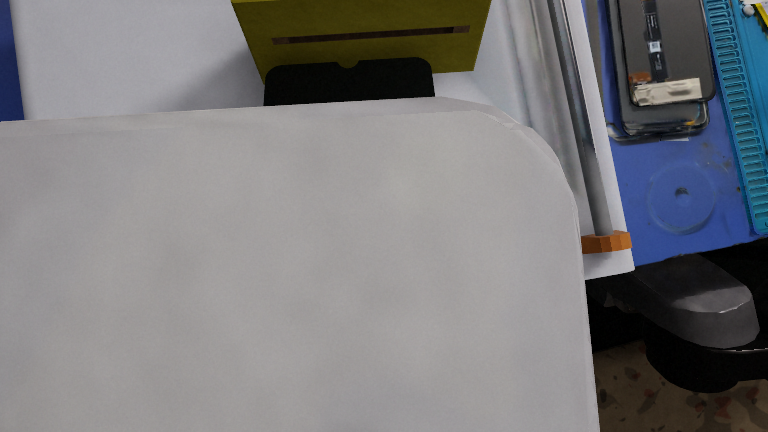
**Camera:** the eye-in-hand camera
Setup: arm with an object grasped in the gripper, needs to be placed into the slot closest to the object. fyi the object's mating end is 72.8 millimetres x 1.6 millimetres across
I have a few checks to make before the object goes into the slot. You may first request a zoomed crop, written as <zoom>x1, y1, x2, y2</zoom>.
<zoom>140, 0, 540, 400</zoom>
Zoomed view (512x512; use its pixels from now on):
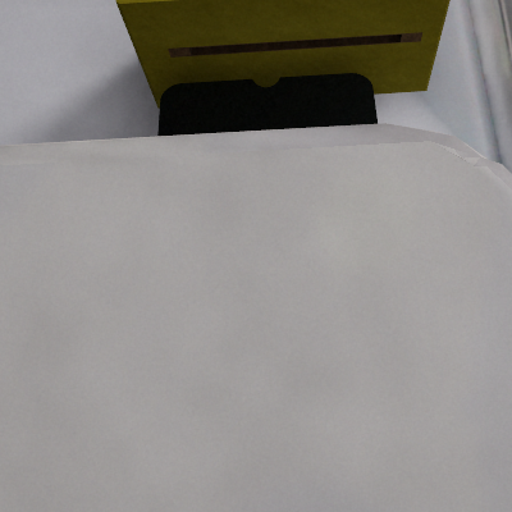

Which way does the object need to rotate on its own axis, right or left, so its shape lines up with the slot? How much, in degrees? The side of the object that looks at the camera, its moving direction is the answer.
1 deg right

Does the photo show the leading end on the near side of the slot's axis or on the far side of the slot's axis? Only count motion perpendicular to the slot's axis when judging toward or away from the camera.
far side

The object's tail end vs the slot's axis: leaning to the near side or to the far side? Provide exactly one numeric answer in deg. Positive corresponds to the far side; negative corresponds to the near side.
-1

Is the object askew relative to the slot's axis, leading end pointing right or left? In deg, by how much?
1 deg right

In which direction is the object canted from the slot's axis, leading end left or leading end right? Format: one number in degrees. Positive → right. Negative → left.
1

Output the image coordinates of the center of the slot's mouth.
[296, 44]

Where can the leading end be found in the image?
[266, 79]

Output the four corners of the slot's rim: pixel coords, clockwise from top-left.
[189, 47], [401, 34], [400, 42], [191, 55]

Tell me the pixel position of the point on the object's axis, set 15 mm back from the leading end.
[267, 113]

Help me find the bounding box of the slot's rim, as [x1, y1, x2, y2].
[189, 34, 401, 55]

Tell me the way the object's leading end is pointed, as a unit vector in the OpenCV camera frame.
[-0.06, -0.91, 0.41]

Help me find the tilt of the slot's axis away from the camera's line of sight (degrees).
44

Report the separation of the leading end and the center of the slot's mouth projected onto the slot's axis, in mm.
12.6

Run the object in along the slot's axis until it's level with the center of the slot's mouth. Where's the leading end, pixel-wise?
[264, 52]
